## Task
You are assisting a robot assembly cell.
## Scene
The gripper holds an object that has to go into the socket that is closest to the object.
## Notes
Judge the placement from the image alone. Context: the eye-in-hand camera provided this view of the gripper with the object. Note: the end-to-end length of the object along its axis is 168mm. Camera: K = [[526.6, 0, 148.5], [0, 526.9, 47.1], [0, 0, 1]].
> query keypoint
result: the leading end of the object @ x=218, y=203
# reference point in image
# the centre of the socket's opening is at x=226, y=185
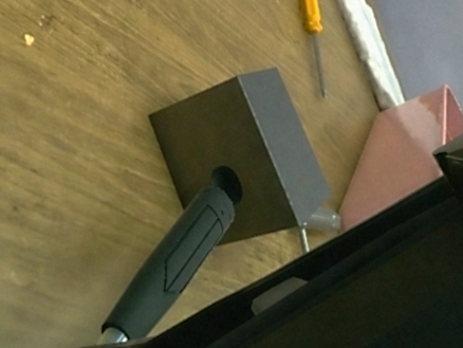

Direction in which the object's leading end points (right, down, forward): [0.49, -0.25, 0.84]
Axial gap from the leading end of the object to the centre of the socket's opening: 22.9 mm
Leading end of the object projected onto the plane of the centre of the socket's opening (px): x=239, y=189
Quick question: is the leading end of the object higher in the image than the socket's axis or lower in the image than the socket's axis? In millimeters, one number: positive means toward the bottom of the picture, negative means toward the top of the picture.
0.6
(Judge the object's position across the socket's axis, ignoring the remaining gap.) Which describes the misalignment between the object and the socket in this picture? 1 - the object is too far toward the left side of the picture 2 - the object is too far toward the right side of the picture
2
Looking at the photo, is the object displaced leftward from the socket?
No
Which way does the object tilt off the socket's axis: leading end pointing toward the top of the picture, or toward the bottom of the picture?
Up
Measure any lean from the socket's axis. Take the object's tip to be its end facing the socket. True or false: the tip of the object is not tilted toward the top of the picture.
False
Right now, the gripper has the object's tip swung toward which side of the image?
Left
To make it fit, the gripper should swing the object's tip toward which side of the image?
Right
